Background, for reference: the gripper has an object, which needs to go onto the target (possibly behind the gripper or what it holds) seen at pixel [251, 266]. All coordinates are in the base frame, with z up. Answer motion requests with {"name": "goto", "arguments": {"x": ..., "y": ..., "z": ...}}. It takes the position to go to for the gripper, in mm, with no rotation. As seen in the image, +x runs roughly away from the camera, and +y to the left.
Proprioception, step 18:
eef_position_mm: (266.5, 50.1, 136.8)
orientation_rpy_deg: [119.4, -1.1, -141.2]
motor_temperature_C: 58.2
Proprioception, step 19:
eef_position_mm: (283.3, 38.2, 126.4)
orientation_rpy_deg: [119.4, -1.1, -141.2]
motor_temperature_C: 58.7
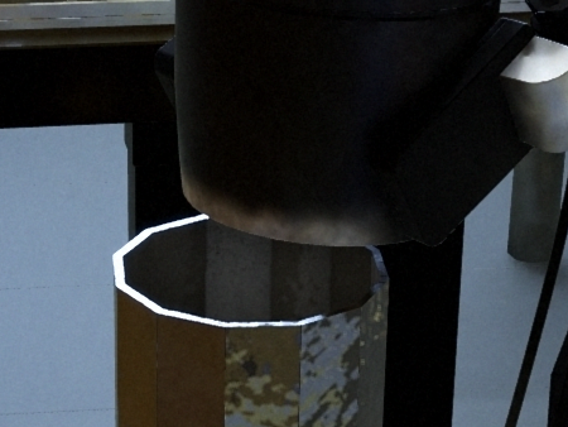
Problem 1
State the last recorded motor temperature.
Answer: 58.7 C

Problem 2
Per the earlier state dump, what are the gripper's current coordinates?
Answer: (283.3, 38.2, 126.4)

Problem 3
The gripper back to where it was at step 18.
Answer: {"name": "goto", "arguments": {"x": 266.5, "y": 50.1, "z": 136.8}}
